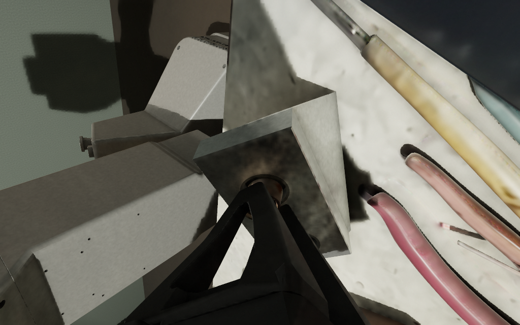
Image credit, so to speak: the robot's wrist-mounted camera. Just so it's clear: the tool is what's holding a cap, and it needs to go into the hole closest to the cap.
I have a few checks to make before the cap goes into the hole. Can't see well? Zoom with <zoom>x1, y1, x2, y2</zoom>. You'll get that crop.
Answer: <zoom>210, 140, 310, 240</zoom>
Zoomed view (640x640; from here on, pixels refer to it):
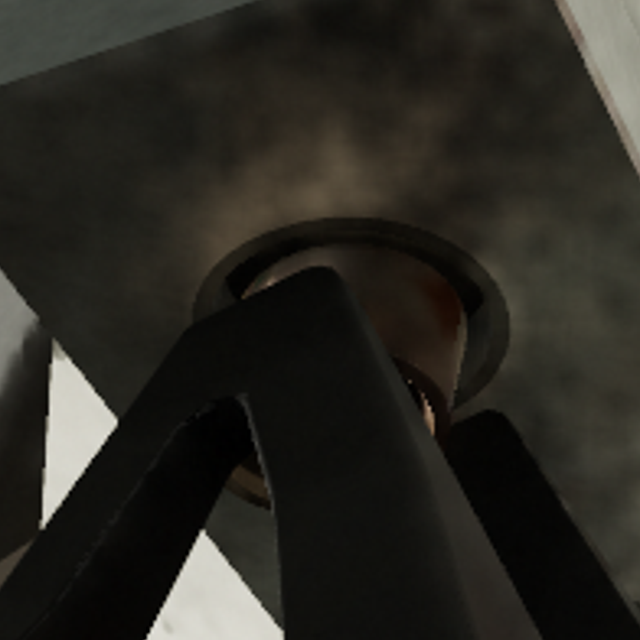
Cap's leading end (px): (350, 323)
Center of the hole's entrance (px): (349, 330)
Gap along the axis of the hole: 1 mm
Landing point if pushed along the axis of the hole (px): (350, 318)
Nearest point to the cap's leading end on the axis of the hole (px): (348, 335)
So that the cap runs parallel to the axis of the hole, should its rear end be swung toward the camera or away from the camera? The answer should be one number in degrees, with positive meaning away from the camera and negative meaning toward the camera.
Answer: 1
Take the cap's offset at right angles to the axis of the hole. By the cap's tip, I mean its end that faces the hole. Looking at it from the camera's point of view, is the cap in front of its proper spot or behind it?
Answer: front
